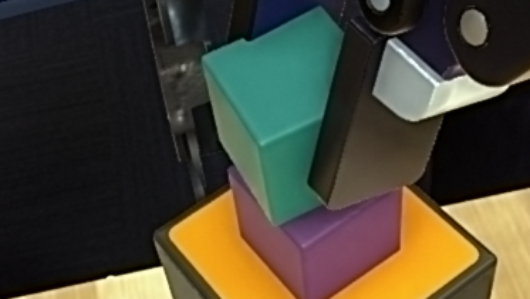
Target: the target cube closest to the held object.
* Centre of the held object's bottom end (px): (302, 157)
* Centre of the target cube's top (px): (313, 172)
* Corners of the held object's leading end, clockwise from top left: (218, 140), (327, 91), (391, 174), (274, 229)
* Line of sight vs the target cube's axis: 38 degrees
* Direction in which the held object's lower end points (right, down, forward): [0.17, 0.61, 0.77]
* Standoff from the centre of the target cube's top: 1 mm
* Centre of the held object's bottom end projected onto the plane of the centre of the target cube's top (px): (302, 161)

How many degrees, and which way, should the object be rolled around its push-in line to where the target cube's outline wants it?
10° counterclockwise.

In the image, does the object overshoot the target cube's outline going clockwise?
Yes.

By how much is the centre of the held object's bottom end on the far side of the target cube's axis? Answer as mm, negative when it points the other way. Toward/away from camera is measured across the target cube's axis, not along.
3

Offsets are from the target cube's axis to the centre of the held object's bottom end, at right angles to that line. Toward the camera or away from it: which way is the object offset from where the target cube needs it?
Away

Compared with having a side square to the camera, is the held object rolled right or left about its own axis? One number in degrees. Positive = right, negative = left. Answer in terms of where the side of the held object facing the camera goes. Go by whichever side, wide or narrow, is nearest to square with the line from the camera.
22

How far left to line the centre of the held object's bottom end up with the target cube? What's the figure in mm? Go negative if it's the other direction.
-2

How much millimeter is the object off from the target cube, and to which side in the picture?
2 mm to the left

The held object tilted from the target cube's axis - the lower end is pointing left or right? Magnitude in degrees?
1 degree right

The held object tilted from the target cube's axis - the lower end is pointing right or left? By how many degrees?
1 degree right

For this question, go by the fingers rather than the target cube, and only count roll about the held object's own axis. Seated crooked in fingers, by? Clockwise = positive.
+5°

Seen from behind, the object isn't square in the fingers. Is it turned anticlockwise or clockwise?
clockwise
